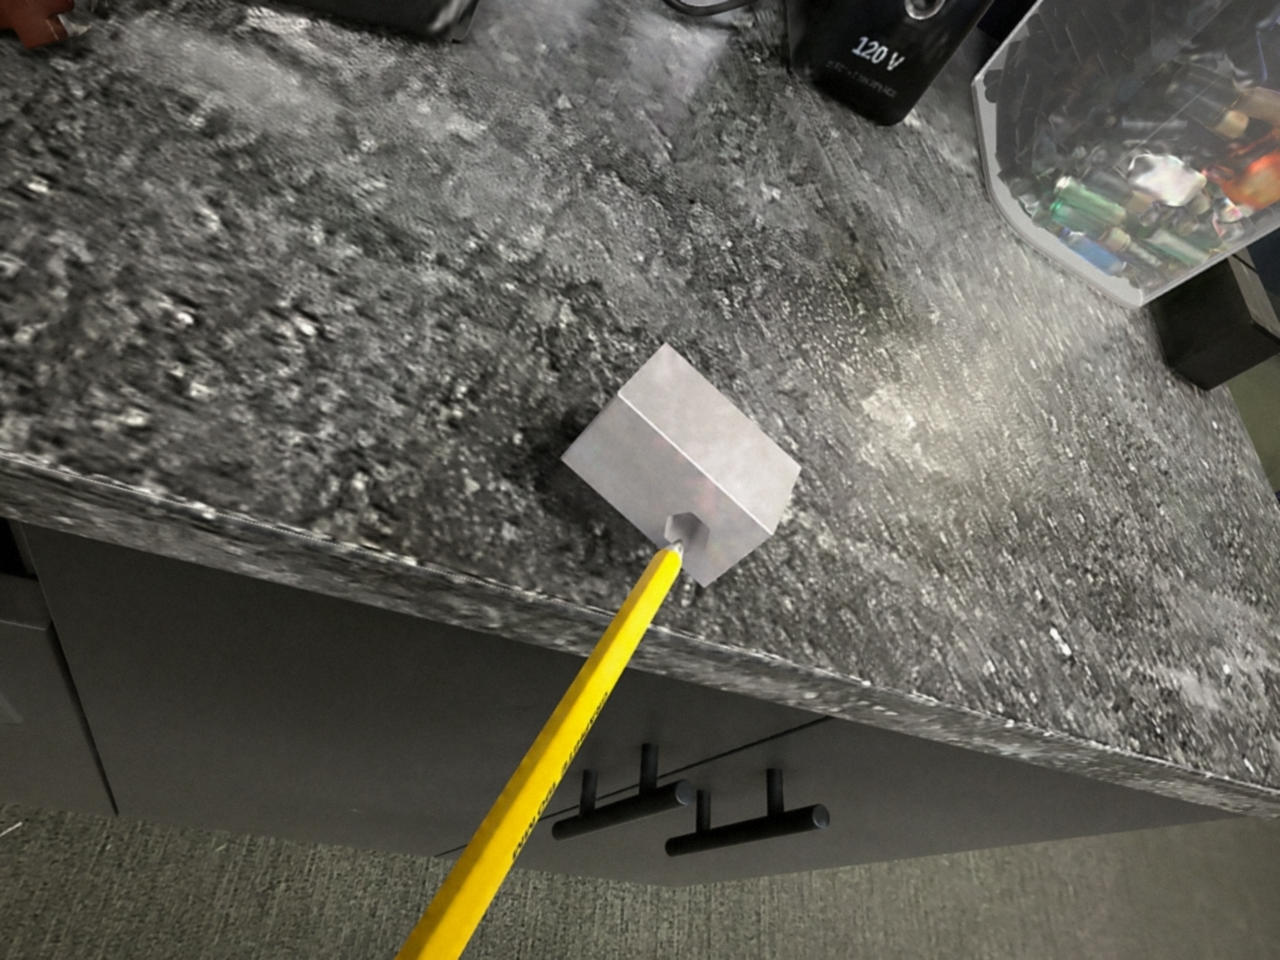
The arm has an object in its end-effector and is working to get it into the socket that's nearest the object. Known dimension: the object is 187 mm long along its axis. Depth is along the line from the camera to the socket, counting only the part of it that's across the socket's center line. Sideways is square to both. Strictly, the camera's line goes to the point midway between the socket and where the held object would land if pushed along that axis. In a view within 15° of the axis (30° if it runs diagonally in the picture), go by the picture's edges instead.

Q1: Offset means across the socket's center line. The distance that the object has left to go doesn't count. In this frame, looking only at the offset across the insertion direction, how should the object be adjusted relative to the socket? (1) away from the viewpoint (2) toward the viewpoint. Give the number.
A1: 2
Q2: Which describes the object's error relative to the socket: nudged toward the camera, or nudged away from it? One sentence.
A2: It's nudged away from the camera.
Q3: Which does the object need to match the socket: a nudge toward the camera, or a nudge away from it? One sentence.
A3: It needs a nudge toward the camera.
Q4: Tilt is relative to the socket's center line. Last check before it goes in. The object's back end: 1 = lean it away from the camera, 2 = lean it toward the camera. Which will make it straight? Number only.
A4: 1
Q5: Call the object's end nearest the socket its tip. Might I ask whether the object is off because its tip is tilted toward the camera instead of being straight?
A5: No
